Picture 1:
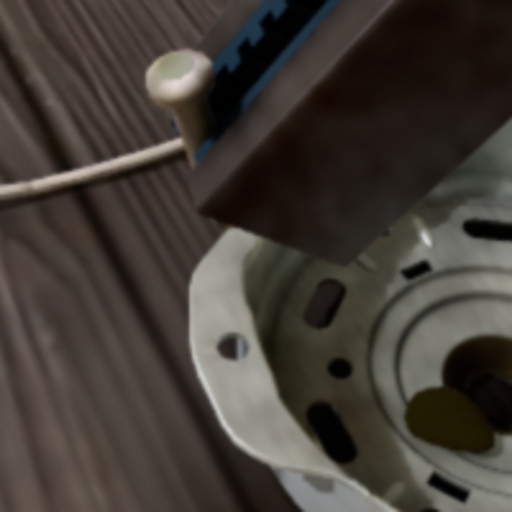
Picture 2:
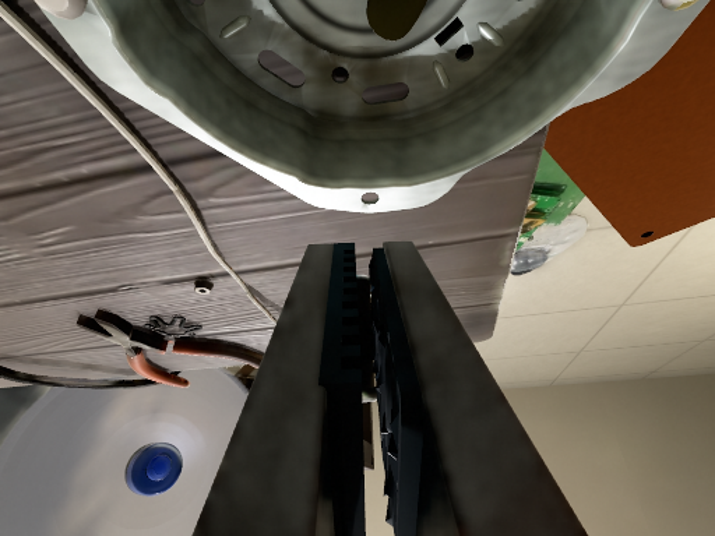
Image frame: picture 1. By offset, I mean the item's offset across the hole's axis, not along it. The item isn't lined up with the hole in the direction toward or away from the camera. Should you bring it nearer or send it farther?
Nearer
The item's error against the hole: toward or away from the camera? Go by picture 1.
Away
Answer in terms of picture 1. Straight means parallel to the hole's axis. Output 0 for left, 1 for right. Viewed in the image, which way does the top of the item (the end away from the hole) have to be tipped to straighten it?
1
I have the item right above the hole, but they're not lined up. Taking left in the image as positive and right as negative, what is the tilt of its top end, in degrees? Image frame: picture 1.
15°
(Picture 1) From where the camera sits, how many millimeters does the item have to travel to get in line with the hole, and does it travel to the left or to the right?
1.5 mm, to the right
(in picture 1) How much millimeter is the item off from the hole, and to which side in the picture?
1.5 mm to the left
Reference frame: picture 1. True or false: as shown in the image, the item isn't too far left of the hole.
False
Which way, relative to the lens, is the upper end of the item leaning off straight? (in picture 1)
Toward the lens
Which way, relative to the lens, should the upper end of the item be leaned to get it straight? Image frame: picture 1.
Away from the lens
